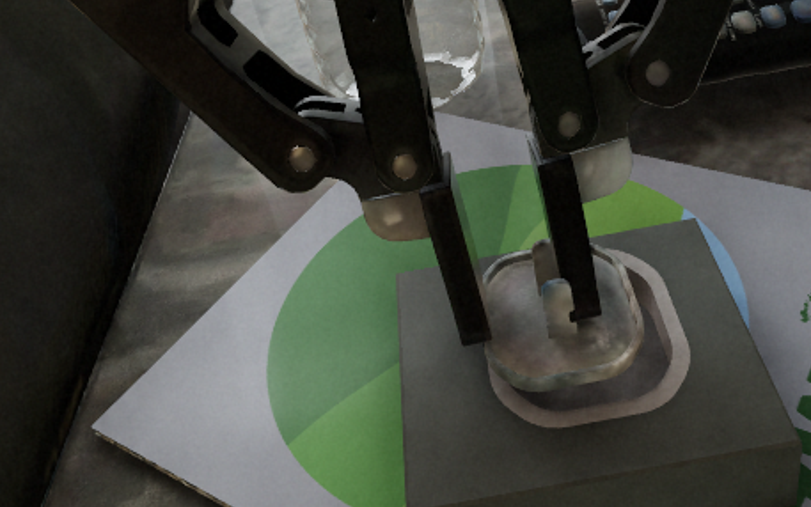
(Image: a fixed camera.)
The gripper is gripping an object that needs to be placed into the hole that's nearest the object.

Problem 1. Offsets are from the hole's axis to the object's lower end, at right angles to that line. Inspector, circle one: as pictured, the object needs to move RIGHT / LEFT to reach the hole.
Right

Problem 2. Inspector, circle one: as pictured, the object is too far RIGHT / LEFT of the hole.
Left

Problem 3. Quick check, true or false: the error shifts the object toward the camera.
True

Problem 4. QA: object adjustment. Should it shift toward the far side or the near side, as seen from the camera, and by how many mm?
Far side, 1.9 mm

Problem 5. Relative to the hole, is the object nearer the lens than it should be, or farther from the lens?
Nearer
